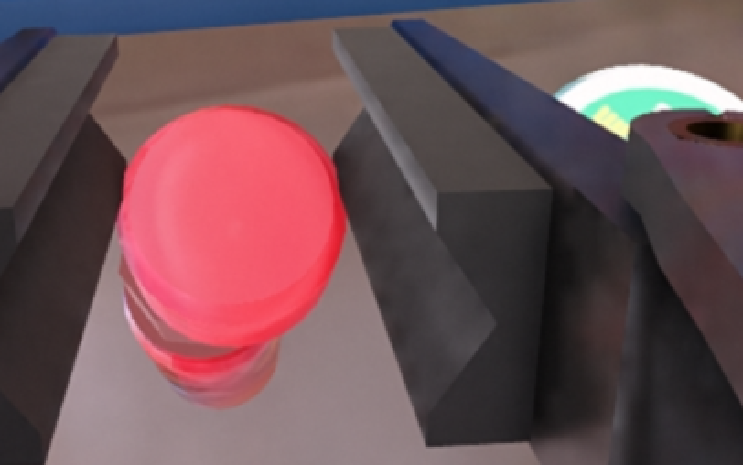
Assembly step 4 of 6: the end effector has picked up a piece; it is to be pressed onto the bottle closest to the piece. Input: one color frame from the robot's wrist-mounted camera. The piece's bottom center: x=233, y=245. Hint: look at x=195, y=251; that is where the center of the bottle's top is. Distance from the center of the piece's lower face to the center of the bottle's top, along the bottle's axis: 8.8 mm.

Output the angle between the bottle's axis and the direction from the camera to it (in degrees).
16 degrees

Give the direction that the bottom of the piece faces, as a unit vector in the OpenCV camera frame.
[-0.05, 0.32, 0.95]

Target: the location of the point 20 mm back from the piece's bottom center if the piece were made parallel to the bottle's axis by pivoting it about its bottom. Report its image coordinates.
x=229, y=200

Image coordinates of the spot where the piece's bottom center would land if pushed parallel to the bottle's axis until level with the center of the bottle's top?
x=234, y=261

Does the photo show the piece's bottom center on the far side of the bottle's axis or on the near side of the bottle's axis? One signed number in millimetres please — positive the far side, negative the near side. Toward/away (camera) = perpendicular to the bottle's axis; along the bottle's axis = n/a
-3

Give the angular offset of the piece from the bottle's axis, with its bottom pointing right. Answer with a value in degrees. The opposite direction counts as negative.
-1

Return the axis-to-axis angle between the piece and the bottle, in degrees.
1 degree
